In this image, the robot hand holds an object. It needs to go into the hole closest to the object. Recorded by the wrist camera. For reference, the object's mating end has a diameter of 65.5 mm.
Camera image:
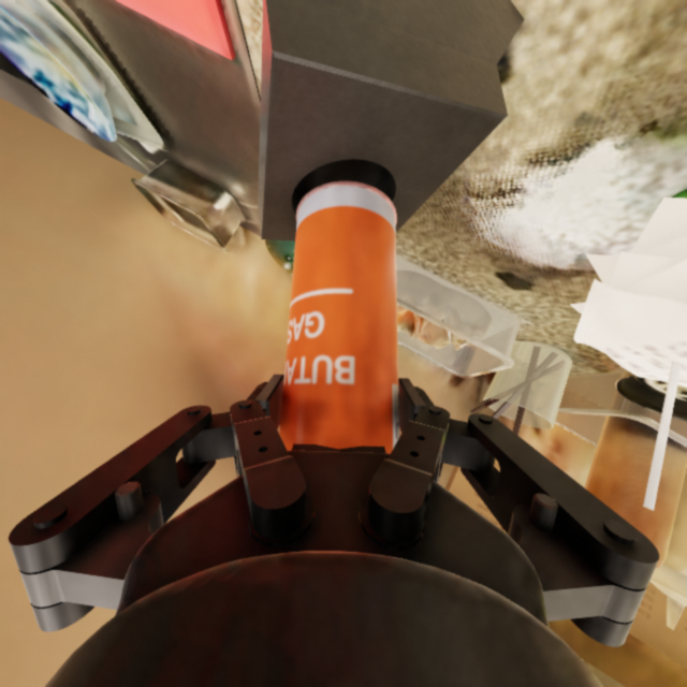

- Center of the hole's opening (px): (343, 201)
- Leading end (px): (346, 221)
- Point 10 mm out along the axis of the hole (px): (346, 215)
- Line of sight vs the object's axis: 51 degrees
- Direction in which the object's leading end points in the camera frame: [0.03, -0.97, 0.24]
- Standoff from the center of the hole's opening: 11 mm
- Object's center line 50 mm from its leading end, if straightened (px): (356, 293)
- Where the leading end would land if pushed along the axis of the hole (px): (344, 206)
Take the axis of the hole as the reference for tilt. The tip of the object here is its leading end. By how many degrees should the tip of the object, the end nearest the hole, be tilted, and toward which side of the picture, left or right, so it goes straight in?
9° to the left
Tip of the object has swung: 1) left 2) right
2
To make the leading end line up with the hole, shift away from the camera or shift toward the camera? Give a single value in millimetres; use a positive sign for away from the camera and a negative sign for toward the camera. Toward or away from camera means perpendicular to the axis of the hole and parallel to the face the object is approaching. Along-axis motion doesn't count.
-5
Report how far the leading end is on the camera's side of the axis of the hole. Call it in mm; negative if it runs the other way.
-5
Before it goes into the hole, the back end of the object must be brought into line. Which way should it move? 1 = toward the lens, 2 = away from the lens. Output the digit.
2
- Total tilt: 12 degrees
